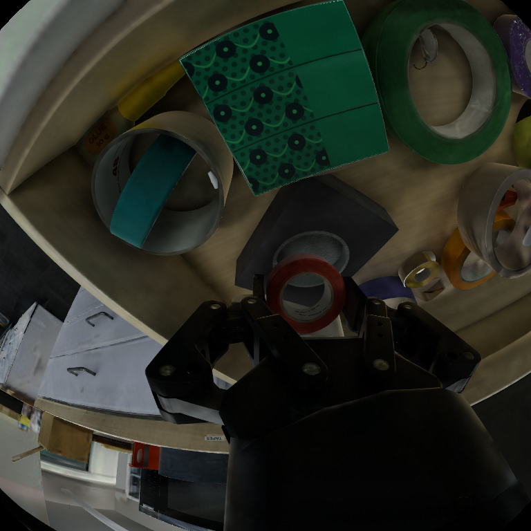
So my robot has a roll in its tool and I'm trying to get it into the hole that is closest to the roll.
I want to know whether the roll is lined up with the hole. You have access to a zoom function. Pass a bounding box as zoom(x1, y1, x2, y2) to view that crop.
zoom(210, 220, 370, 380)
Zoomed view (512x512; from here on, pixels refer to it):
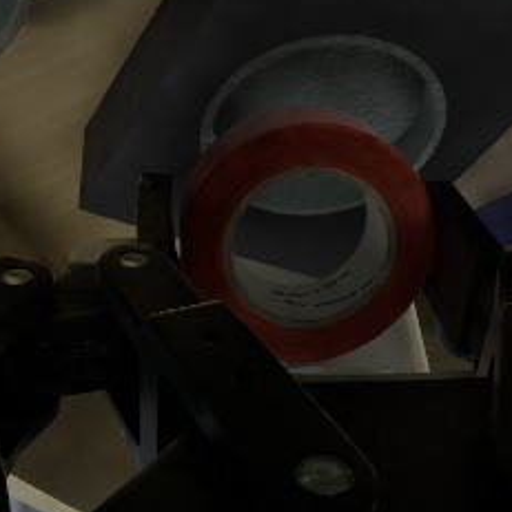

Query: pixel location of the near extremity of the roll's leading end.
(266, 108)

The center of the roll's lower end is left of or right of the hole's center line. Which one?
Left

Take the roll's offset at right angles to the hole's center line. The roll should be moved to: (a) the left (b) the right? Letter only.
b

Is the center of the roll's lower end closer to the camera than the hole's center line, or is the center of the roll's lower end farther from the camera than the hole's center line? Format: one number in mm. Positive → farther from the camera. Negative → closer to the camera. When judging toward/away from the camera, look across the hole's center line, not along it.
6.2

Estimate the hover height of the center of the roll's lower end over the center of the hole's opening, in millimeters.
18.5 mm

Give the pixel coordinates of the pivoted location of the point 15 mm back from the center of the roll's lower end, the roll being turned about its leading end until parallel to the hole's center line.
(305, 273)

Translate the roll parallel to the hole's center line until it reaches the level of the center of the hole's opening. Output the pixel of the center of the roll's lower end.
(287, 160)

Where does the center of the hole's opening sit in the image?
(325, 134)

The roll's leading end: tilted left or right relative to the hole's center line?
Left

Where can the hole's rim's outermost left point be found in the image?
(212, 157)

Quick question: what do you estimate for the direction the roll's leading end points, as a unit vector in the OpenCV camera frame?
[0.00, -0.25, 0.97]

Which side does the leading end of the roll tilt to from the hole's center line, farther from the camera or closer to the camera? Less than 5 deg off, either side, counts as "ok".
Farther

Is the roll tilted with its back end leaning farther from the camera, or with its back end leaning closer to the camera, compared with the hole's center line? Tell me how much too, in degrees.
Closer, 30.1 deg

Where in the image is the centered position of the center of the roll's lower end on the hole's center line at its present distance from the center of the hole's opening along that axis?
(338, 194)

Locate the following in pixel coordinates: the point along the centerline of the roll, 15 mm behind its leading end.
(307, 244)

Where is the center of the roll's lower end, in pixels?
(297, 219)

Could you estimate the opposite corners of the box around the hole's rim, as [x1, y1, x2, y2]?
[210, 44, 436, 208]

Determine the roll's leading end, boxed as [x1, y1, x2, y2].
[179, 104, 410, 324]
